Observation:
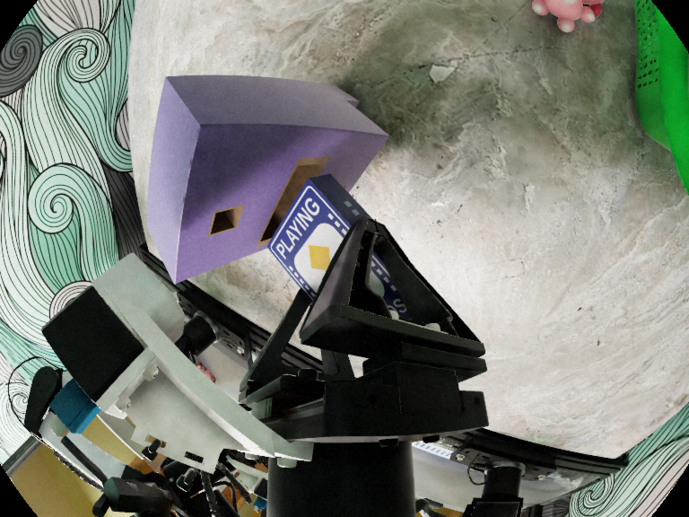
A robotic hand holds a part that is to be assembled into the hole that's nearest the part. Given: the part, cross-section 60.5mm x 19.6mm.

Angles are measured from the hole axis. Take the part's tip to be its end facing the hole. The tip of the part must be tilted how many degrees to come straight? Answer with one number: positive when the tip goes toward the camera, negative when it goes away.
-5°
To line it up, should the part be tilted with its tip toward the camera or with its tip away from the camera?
Tilt it 5° with its tip away from the camera.
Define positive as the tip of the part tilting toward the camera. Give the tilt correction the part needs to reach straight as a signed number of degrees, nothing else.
-5
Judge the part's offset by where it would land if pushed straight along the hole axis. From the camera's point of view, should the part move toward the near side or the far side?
Toward the far side.
